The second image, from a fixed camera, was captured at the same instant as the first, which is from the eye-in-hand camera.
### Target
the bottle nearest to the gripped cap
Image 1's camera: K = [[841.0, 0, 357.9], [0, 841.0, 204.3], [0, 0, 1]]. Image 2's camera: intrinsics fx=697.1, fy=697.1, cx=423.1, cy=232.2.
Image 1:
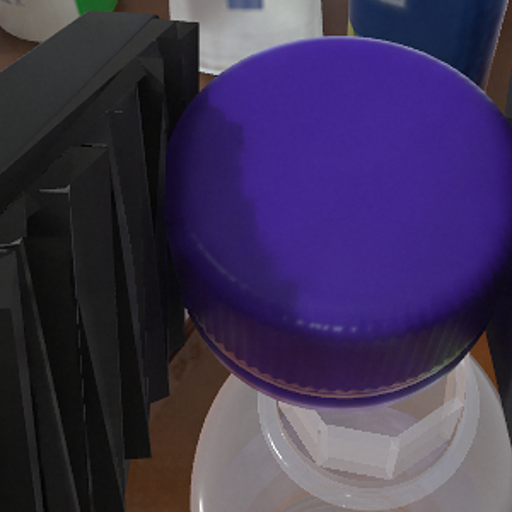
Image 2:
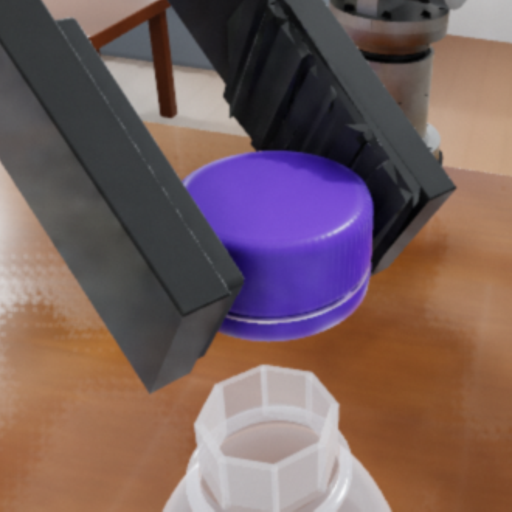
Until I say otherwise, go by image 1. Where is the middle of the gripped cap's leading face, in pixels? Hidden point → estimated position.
(340, 263)
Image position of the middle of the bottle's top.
(374, 350)
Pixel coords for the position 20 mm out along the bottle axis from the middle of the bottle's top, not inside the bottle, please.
(385, 271)
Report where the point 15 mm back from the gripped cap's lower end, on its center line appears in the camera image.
(347, 171)
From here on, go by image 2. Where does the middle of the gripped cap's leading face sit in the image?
(277, 278)
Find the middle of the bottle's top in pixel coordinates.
(268, 413)
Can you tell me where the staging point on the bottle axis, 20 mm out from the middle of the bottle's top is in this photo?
(264, 327)
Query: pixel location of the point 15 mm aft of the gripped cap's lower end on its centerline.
(273, 200)
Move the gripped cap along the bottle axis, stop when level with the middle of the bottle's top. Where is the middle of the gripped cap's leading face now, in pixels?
(281, 391)
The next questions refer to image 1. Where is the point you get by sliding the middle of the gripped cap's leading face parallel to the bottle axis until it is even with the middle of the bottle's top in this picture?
(334, 369)
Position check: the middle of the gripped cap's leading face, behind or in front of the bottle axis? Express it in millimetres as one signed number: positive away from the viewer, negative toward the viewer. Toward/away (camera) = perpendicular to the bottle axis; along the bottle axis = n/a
-3
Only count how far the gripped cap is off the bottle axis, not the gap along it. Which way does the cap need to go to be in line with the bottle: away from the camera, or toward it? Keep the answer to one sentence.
It needs to go away from the camera.
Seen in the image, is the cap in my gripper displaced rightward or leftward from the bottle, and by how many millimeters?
Leftward, 5 mm
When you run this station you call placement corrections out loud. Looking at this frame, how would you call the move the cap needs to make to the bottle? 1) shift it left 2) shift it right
2
